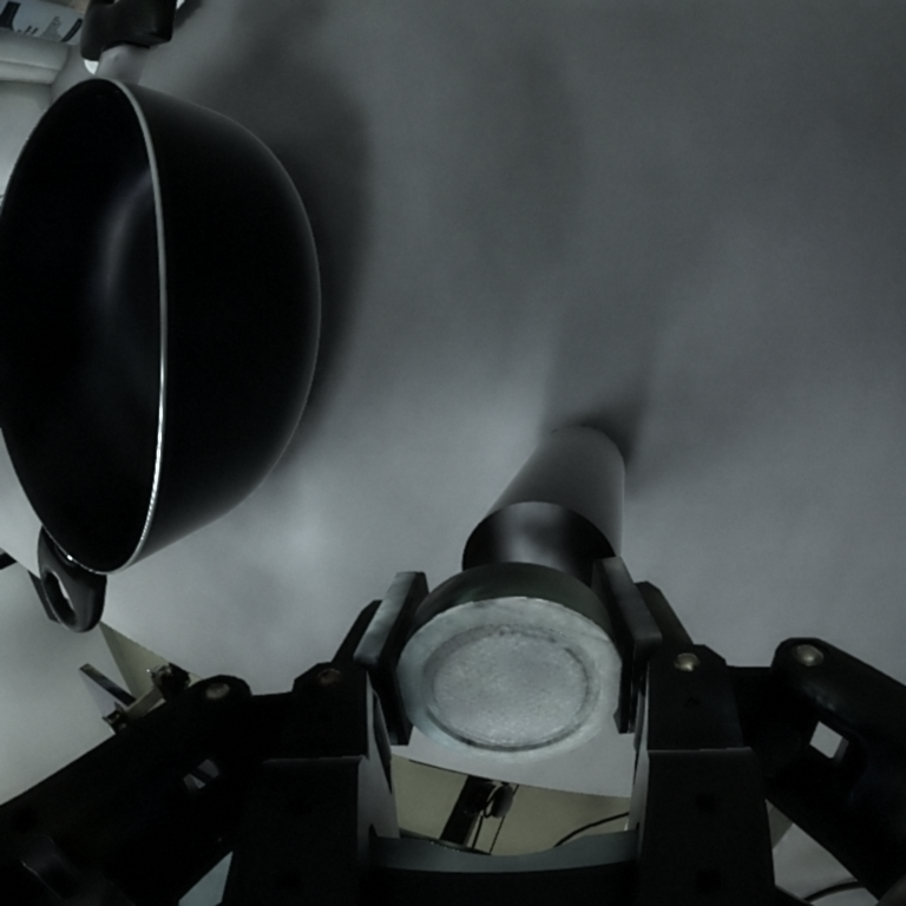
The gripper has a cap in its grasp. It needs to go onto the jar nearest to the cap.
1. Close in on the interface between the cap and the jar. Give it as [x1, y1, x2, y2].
[260, 360, 650, 750]
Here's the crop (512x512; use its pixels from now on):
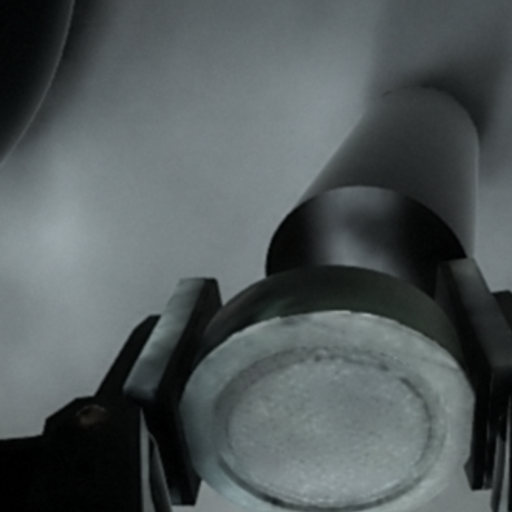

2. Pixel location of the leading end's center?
[329, 382]

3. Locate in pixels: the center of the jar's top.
[365, 285]

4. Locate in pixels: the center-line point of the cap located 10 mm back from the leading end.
[328, 426]

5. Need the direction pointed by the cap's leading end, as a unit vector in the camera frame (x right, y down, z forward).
[0.12, -0.25, 0.96]

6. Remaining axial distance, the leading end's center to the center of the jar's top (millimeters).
29 mm

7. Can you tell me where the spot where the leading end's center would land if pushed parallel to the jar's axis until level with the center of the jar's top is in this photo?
[367, 288]

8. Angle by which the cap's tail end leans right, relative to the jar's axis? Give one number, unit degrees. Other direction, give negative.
12.7

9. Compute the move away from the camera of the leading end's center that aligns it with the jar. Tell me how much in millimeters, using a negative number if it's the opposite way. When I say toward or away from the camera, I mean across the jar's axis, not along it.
0

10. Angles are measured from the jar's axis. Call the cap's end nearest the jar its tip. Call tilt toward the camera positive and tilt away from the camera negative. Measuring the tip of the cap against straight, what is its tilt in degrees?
-4.6°

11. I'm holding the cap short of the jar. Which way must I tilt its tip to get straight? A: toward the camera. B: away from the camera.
A
